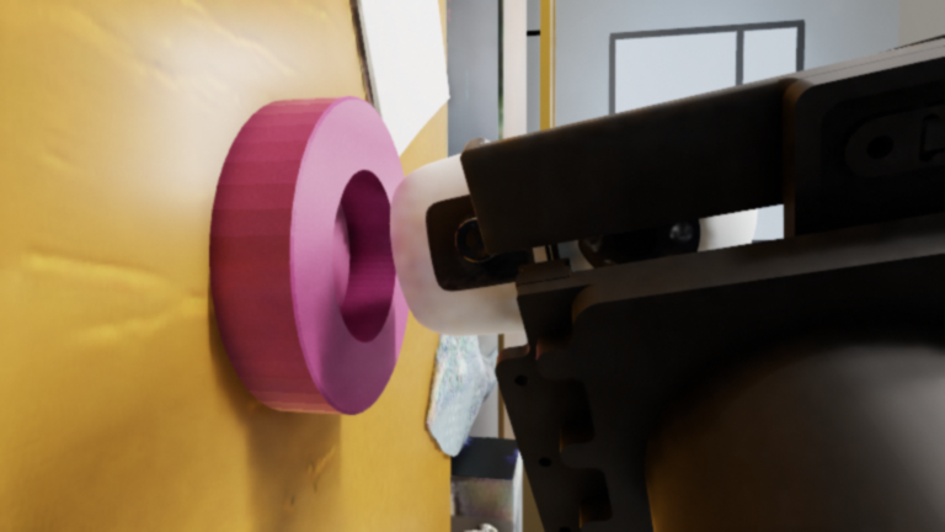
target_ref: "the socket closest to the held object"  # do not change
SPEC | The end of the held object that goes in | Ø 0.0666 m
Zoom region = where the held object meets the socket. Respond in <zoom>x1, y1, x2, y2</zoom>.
<zoom>200, 130, 510, 440</zoom>
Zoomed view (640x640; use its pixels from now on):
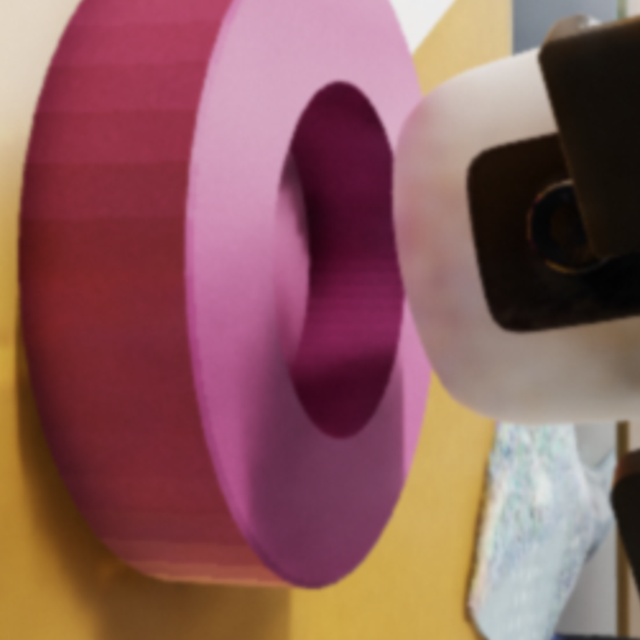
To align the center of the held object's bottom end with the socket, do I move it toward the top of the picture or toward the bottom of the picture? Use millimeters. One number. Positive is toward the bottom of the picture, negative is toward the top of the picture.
0.3
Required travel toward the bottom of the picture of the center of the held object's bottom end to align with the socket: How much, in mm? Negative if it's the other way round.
0.3
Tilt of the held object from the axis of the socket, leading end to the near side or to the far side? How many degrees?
1 degree to the far side
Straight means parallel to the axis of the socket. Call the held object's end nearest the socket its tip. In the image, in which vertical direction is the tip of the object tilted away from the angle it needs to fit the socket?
Down
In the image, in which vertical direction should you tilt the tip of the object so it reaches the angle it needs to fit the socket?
Up
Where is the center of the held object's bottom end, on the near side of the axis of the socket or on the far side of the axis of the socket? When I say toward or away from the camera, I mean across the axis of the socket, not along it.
Near side
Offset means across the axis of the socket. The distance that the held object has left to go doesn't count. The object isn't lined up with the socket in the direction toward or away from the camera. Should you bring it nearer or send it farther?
Farther
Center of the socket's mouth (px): (349, 260)
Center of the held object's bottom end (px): (445, 259)
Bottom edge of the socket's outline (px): (350, 438)
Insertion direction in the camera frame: [-0.98, -0.01, 0.18]
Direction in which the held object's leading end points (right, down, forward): [-0.97, 0.17, 0.19]
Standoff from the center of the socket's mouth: 20.5 mm
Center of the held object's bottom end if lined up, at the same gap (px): (453, 260)
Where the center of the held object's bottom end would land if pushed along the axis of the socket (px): (339, 258)
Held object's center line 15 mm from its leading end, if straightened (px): (525, 259)
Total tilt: 10 degrees
